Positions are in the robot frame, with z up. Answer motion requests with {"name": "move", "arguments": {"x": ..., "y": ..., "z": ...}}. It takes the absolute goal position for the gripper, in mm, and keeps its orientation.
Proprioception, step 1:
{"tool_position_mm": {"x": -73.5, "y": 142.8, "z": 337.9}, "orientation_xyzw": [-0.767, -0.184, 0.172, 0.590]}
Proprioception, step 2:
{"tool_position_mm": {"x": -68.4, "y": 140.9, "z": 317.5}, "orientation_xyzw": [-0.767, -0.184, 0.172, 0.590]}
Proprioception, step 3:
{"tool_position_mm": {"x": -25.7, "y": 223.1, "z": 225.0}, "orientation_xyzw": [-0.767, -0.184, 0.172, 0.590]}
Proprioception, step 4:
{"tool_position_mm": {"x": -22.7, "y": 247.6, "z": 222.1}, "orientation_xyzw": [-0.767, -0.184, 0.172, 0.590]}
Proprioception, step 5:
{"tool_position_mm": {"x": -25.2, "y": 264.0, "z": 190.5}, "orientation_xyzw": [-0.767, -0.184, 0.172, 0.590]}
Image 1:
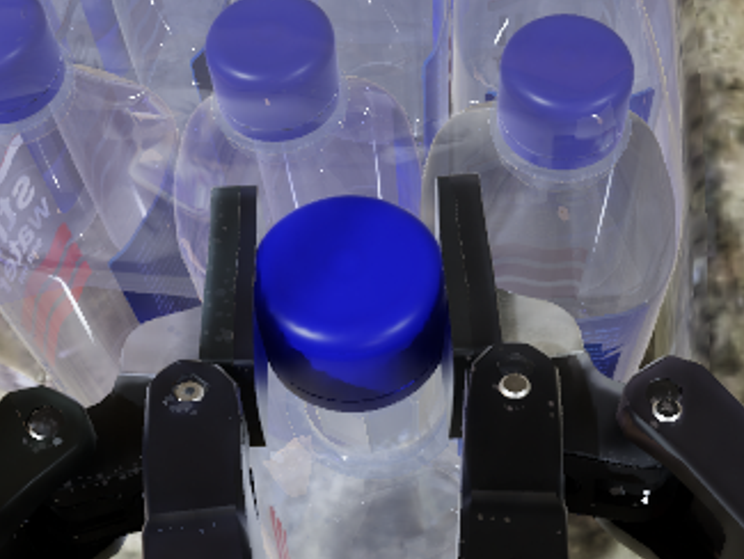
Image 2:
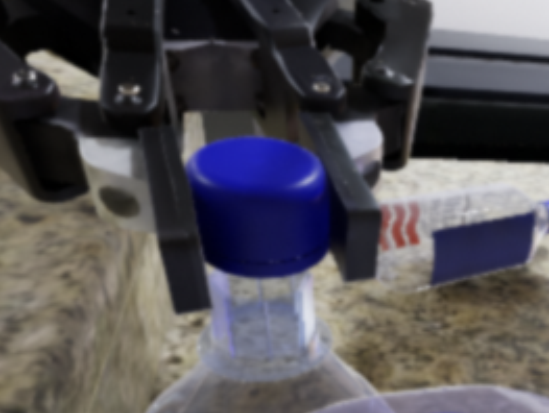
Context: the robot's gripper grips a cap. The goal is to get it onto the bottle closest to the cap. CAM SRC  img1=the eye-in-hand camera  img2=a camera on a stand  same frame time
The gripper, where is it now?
{"x": -25.2, "y": 264.0, "z": 190.5}

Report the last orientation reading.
[-0.767, -0.184, 0.172, 0.590]

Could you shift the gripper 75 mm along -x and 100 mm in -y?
{"name": "move", "arguments": {"x": -100.2, "y": 164.0, "z": 190.5}}

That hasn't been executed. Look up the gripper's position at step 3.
{"x": -25.7, "y": 223.1, "z": 225.0}
